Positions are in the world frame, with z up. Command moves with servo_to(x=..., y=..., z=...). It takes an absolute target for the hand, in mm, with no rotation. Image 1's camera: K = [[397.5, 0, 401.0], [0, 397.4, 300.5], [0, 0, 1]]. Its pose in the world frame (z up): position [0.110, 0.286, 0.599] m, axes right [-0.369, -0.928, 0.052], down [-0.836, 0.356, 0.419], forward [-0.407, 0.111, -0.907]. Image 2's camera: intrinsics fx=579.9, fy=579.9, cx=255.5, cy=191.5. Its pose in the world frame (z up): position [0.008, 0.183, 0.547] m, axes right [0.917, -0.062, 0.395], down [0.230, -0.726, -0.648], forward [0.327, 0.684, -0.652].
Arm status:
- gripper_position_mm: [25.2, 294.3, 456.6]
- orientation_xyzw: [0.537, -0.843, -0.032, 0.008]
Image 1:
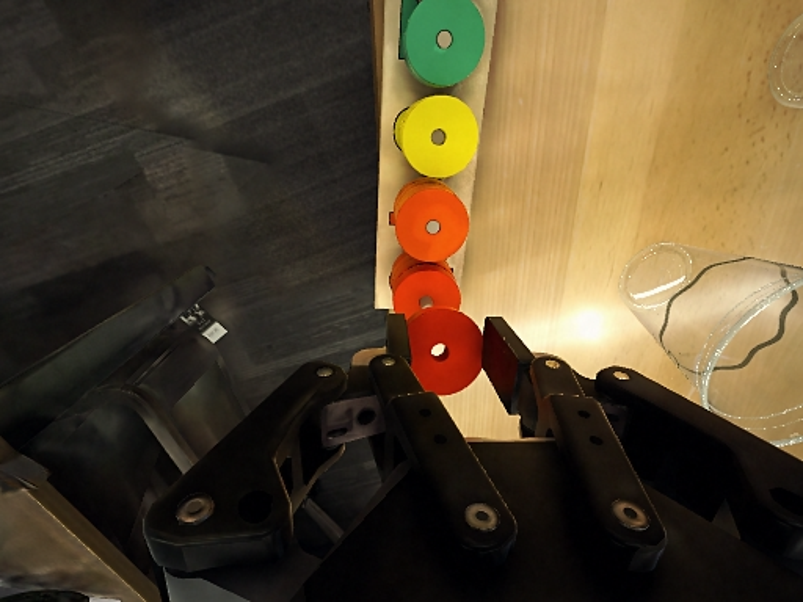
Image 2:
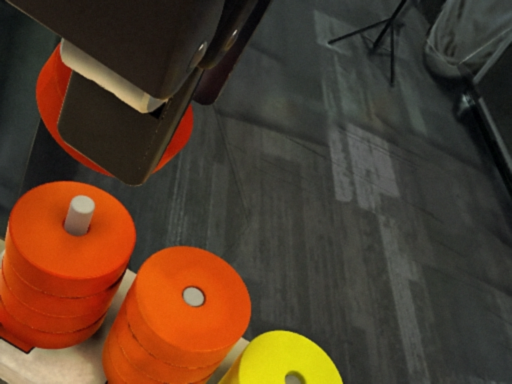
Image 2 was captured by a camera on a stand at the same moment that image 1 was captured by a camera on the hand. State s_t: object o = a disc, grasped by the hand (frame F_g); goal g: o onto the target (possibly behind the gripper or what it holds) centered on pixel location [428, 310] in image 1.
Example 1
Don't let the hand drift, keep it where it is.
servo_to(x=25.2, y=294.3, z=456.6)
